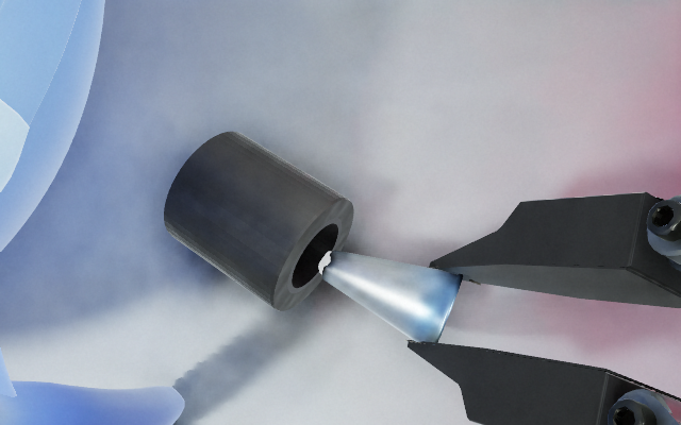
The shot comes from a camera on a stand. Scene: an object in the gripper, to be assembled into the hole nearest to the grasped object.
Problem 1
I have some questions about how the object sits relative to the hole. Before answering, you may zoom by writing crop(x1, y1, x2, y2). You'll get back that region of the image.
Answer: crop(230, 165, 490, 425)
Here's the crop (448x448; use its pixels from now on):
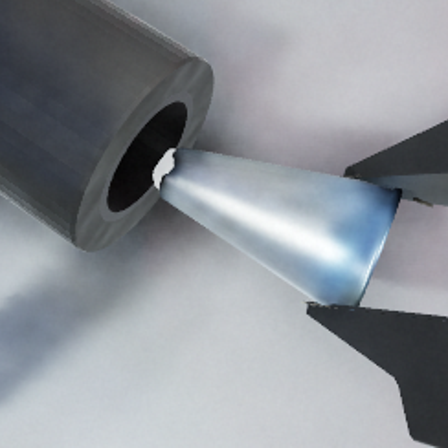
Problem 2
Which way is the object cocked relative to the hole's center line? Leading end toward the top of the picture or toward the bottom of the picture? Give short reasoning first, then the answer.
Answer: Leading end at (157, 166)
30 mm back along its center line: (372, 254)
If it were straight, that would be at (350, 293)
The difference has a component of 45.3 px toward the top of the picture
At about 7.99 px/mm, that's 45.3 / 7.99 = 5.7 mm
Its back end leans asin(5.7 / 30) = 11° that way, so its leading end points toward the bottom of the picture
Final answer: Down
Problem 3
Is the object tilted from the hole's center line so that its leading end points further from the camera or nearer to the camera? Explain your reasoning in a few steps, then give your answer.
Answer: If it were straight, the object would be seen about 72° from end-on
It's seen about 80° from end-on
Its back end leans 80 - 72 = 8° further from the camera, so its leading end points nearer to the camera
Final answer: Nearer
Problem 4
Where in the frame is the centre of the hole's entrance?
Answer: (148, 157)
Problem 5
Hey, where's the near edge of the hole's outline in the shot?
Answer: (129, 145)
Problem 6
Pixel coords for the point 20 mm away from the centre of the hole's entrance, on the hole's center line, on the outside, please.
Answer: (273, 239)
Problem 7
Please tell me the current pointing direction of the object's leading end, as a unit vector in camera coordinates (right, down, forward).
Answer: [-0.92, -0.36, 0.17]
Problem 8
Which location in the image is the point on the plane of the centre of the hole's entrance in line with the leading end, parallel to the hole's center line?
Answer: (147, 159)
